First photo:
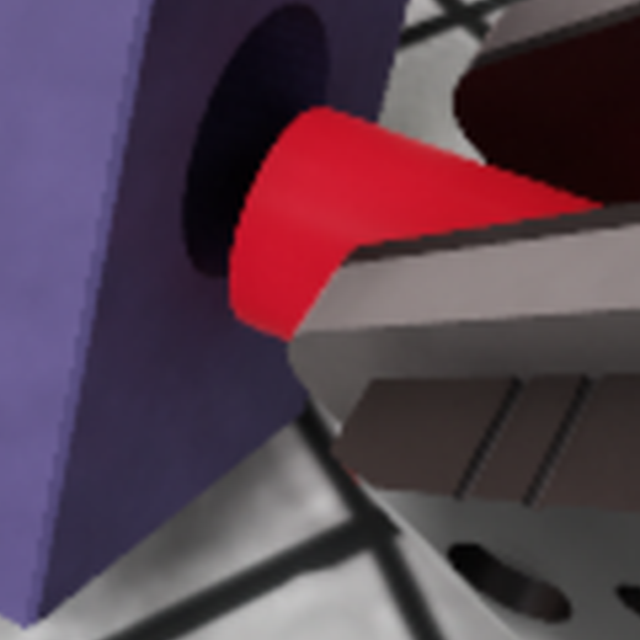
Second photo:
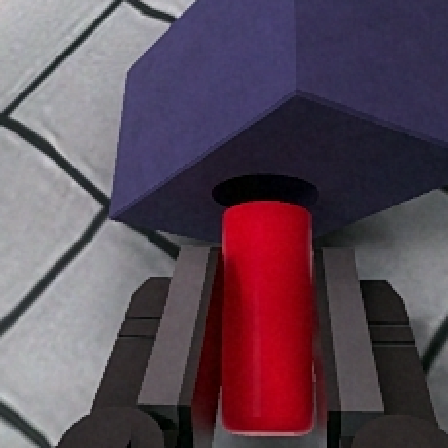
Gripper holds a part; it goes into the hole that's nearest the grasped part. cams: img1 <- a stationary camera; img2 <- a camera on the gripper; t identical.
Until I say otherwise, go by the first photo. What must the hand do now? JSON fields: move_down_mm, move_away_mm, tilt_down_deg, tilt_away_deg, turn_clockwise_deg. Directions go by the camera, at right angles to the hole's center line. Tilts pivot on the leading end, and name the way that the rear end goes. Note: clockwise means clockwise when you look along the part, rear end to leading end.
{"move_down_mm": -4.1, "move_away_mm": -5.8, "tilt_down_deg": 0, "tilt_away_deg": 0, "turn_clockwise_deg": 0}
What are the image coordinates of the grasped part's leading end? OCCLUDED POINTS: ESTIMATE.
(286, 216)
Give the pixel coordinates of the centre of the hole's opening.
(261, 143)
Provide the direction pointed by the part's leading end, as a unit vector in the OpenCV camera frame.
[-0.86, -0.33, 0.39]
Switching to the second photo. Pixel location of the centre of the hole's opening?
(265, 195)
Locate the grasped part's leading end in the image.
(266, 215)
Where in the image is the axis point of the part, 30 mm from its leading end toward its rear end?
(267, 389)
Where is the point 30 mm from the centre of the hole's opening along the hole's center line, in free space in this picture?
(265, 375)
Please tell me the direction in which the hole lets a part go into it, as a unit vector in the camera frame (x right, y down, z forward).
[0.03, -0.87, 0.49]
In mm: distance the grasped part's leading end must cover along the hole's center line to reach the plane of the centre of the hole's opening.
1 mm
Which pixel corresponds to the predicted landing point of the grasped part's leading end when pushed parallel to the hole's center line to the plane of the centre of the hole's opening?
(266, 209)
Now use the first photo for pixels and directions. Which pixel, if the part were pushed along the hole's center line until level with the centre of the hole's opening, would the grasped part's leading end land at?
(270, 210)
